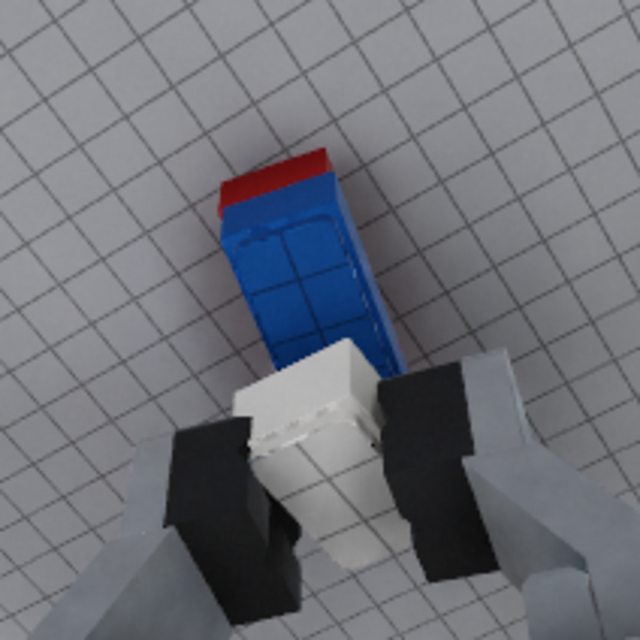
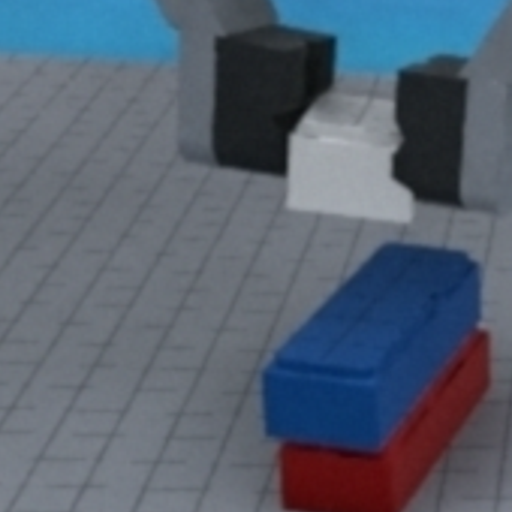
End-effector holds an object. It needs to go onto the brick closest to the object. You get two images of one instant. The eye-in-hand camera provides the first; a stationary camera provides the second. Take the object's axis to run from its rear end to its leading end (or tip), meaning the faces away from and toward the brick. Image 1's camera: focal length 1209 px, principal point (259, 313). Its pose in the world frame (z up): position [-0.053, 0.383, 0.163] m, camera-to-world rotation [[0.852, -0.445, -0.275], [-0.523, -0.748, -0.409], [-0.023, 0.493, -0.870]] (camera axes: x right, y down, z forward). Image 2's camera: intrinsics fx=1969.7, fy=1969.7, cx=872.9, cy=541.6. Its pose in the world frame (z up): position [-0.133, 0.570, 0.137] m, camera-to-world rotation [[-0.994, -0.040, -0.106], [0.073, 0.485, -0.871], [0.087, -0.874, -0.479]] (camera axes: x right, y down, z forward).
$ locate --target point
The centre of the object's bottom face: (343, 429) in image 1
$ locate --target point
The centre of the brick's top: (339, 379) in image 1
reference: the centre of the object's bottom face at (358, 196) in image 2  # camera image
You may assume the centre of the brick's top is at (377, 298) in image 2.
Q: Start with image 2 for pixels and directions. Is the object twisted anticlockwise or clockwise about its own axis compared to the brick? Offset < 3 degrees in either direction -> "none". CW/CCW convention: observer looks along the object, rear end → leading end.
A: Anticlockwise
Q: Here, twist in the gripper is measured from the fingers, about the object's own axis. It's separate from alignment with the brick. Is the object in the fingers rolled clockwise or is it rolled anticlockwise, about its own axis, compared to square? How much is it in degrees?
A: 14 degrees anticlockwise
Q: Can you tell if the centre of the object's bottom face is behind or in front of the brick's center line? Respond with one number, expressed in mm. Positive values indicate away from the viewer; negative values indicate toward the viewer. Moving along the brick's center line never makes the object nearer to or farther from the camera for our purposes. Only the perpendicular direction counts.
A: -2.5
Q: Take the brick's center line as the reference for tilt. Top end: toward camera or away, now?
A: away
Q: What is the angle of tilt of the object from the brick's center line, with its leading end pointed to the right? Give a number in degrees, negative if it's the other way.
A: -5
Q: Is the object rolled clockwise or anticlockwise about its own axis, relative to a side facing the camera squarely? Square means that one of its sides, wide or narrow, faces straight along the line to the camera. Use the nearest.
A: Clockwise
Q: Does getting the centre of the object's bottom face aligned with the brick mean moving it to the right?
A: Yes
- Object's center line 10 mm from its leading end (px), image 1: (346, 490)
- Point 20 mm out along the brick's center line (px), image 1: (345, 471)
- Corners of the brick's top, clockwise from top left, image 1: (227, 250), (332, 215), (439, 495), (345, 521)
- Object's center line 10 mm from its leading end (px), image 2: (363, 123)
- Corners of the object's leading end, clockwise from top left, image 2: (311, 170), (425, 184), (410, 223), (286, 208)
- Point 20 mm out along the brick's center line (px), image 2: (372, 162)
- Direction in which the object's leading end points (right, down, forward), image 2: [-0.15, 0.92, 0.36]
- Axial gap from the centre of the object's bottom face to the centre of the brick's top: 16.0 mm
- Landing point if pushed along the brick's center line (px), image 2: (363, 305)
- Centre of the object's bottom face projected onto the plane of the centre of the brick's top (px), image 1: (339, 359)
